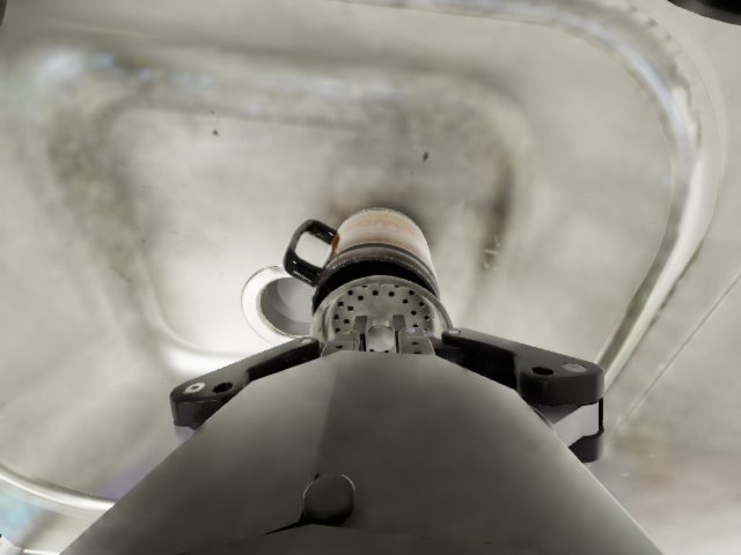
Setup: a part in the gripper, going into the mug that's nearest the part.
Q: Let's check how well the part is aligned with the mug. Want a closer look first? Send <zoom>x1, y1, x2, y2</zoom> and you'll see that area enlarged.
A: <zoom>220, 220, 430, 430</zoom>
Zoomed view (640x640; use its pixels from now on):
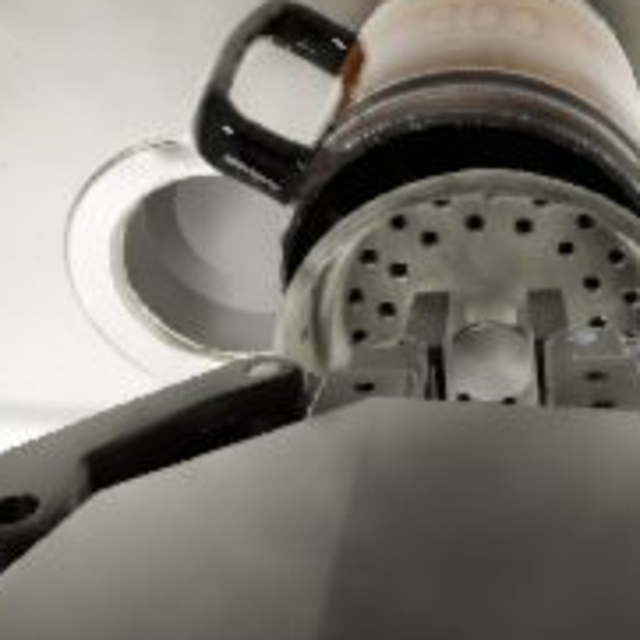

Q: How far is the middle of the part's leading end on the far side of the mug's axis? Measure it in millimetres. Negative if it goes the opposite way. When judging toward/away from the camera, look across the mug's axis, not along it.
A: 0.1

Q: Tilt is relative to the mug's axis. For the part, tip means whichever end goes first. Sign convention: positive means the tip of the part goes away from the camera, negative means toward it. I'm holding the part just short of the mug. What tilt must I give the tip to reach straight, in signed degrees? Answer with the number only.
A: -5

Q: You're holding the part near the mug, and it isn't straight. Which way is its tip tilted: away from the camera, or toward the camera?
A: away

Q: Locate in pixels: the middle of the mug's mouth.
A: (475, 295)

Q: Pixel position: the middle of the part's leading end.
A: (492, 315)

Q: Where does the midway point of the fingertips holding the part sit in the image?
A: (491, 340)

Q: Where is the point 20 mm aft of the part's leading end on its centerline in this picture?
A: (491, 372)

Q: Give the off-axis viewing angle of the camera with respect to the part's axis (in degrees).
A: 32°

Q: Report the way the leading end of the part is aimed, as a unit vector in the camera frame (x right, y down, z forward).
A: [0.05, -0.40, 0.92]

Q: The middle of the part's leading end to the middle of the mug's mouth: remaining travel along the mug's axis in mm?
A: 6.5 mm

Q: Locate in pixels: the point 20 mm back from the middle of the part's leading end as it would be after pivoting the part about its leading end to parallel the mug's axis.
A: (490, 379)

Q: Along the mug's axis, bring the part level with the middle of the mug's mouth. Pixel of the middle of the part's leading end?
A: (492, 296)

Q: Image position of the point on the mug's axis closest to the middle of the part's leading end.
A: (474, 313)
